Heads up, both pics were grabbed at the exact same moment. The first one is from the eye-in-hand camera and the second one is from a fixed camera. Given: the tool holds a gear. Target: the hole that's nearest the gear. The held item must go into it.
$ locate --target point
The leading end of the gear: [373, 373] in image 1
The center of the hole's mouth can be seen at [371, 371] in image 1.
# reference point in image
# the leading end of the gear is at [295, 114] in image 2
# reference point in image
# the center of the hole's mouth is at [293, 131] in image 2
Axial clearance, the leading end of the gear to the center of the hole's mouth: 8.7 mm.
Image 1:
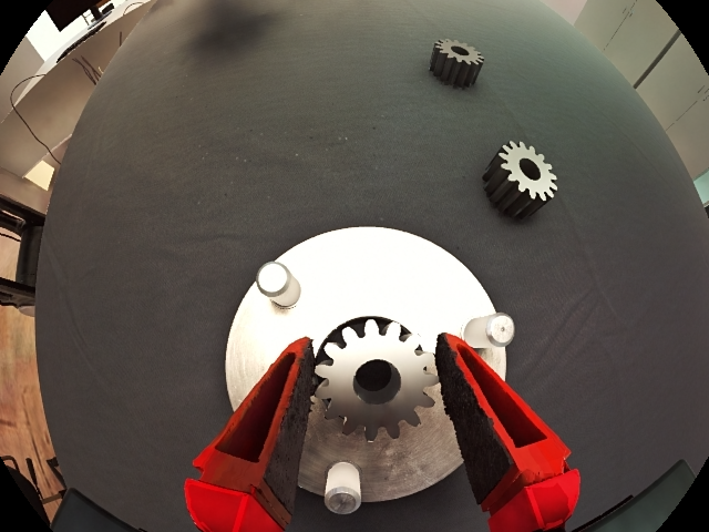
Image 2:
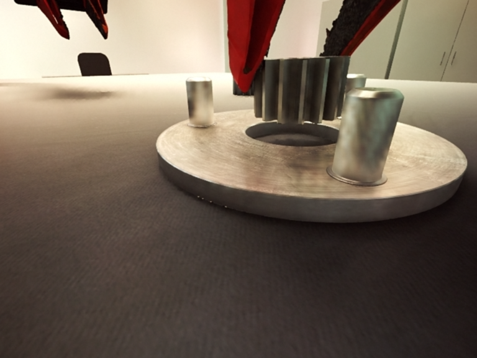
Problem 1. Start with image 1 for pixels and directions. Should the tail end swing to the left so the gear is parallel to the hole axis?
no
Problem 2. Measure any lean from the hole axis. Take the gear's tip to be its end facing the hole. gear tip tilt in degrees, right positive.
2
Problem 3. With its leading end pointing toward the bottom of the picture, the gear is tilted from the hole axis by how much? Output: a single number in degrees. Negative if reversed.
-1
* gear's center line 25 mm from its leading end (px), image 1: [377, 382]
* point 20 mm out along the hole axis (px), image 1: [375, 376]
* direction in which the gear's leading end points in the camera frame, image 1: [0.02, 0.27, 0.96]
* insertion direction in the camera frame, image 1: [-0.02, 0.27, 0.96]
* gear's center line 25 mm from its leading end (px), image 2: [299, 58]
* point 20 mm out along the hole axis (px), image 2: [297, 90]
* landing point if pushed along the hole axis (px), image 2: [293, 131]
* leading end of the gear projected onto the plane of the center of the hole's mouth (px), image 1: [371, 371]
